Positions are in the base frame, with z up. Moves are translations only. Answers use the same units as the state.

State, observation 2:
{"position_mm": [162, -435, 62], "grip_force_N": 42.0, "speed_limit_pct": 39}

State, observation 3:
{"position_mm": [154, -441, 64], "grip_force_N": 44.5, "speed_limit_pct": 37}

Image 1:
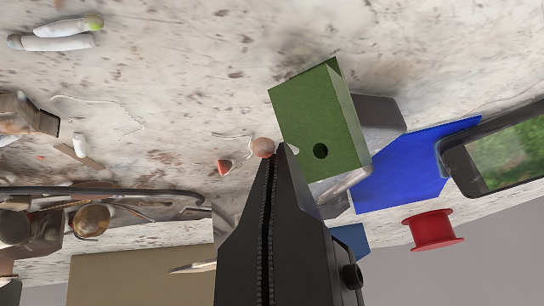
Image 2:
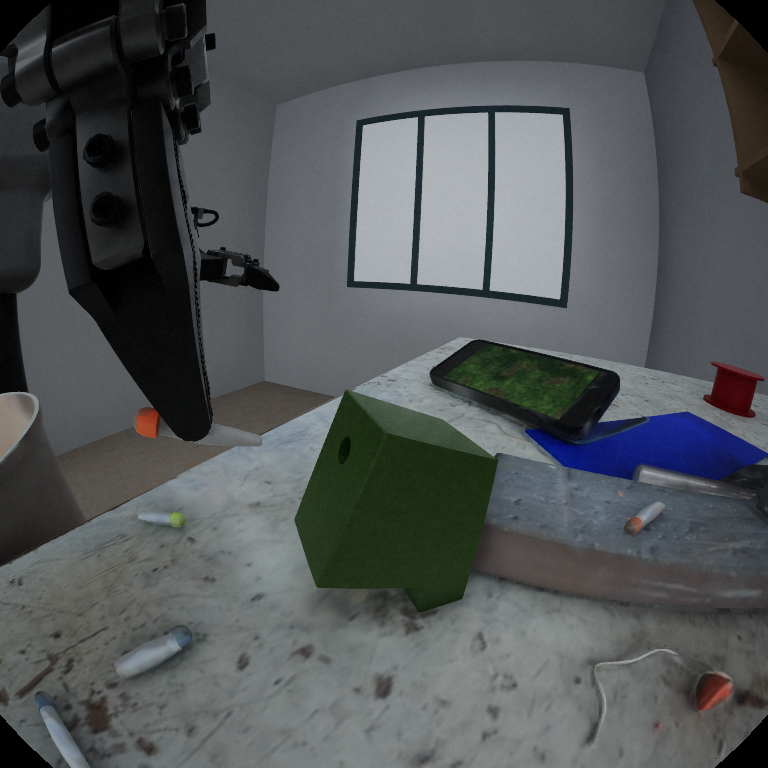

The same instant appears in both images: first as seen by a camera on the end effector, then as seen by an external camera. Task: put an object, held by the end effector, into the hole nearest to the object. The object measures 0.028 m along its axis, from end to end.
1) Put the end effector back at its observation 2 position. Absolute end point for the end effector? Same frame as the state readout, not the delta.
[162, -435, 62]
